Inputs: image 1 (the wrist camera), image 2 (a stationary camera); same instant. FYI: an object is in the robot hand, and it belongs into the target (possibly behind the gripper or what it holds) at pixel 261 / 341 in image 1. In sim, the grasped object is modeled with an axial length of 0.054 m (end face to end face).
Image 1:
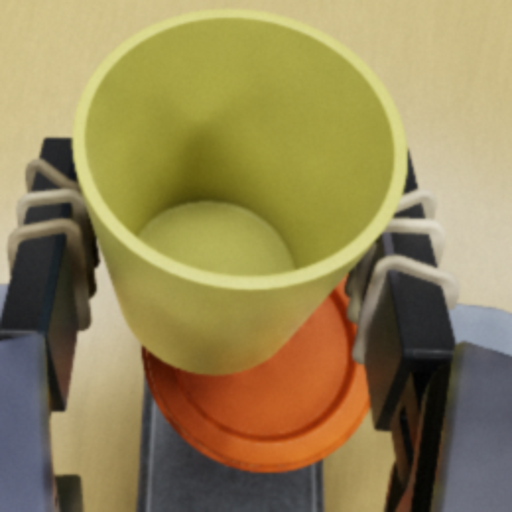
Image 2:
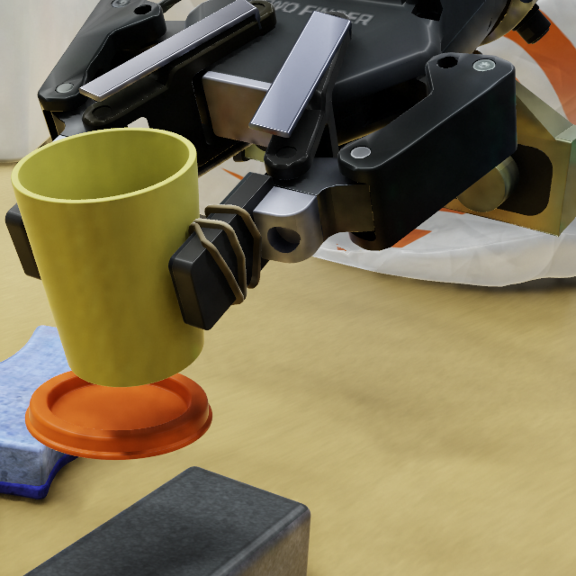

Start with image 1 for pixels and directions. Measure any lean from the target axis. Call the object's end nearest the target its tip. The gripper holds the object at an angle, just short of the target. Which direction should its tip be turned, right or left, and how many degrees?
Right, 2.8 degrees

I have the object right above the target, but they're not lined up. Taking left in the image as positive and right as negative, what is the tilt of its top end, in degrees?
-2.8°

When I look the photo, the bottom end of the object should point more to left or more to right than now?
right

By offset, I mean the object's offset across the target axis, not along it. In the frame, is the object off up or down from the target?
up

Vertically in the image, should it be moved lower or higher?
Lower

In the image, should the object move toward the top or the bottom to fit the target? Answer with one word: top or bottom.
bottom

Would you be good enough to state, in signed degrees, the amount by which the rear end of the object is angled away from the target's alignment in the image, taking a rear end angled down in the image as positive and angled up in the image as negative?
-11.7°

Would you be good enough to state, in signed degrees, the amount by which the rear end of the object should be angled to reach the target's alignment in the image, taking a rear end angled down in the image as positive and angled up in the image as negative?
+11.7°

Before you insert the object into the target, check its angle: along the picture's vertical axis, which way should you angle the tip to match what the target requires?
Up

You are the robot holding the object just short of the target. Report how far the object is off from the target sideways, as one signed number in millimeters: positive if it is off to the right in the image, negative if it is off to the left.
-11.6 mm
